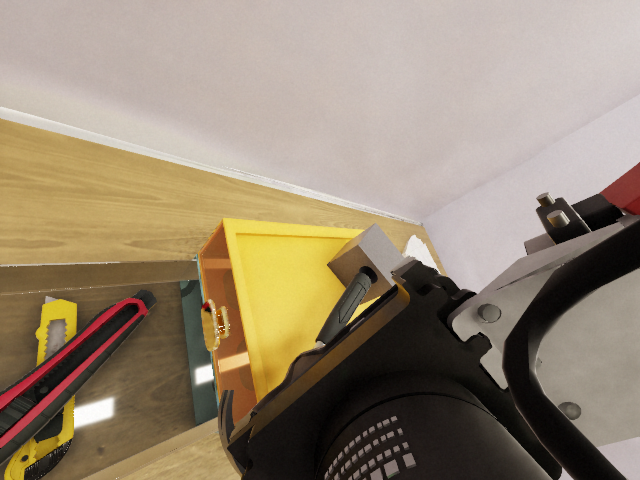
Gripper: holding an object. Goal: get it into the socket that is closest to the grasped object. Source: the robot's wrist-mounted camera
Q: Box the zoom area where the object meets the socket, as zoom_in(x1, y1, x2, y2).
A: zoom_in(310, 220, 410, 320)
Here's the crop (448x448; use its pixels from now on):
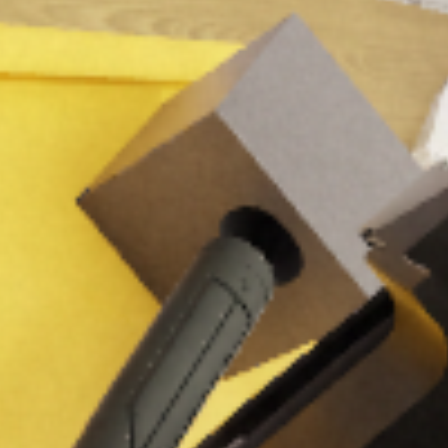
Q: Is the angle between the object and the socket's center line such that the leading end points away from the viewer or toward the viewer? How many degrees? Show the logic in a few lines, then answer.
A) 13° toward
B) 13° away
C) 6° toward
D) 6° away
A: If it were straight, the object would be seen about 40° from end-on
It's seen about 46° from end-on
Its back end leans 46 - 40 = 6° away from the viewer, so its leading end points toward the viewer
Final answer: C
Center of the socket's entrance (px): x=260, y=246
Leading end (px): x=241, y=263
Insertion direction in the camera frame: [0.48, -0.43, 0.77]
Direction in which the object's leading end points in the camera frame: [0.52, -0.50, 0.70]
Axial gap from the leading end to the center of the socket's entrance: 8.7 mm
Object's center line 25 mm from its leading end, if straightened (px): x=200, y=330
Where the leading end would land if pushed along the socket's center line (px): x=254, y=242
